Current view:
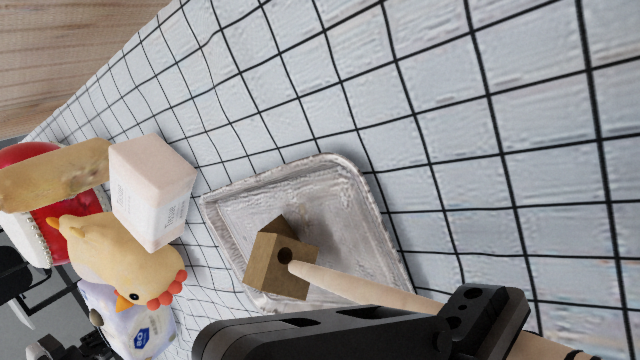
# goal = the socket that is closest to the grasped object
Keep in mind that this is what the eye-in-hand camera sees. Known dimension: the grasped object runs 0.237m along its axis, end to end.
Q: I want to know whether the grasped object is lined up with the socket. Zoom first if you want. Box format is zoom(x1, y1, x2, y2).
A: zoom(270, 220, 370, 320)
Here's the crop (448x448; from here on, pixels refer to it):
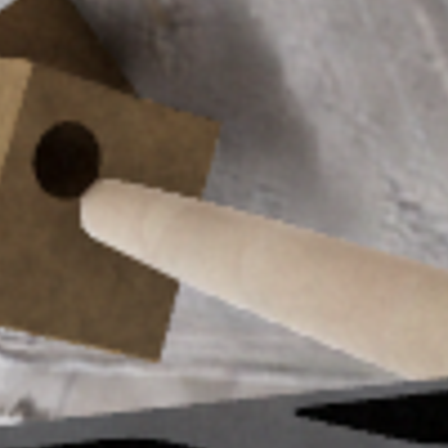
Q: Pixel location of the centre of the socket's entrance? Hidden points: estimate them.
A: (68, 159)
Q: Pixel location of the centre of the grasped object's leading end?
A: (106, 209)
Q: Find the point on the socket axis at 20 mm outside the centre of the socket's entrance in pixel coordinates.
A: (116, 170)
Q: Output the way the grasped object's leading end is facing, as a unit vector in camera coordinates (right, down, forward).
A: [-0.44, 0.09, 0.89]
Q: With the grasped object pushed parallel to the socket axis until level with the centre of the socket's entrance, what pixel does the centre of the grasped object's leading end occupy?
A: (73, 200)
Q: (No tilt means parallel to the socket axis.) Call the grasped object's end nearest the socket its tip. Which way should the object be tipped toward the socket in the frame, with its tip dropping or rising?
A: dropping
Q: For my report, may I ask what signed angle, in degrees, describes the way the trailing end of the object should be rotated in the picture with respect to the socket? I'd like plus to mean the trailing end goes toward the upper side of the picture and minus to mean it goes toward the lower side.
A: +2°
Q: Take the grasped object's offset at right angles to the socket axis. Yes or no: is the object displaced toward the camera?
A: No
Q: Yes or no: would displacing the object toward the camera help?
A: Yes
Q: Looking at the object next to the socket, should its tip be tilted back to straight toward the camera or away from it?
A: Its tip should be tilted back toward the camera.
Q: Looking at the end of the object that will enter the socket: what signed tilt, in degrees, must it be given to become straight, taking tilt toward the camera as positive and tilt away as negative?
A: 6°
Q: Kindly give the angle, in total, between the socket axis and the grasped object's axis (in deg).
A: 7 degrees
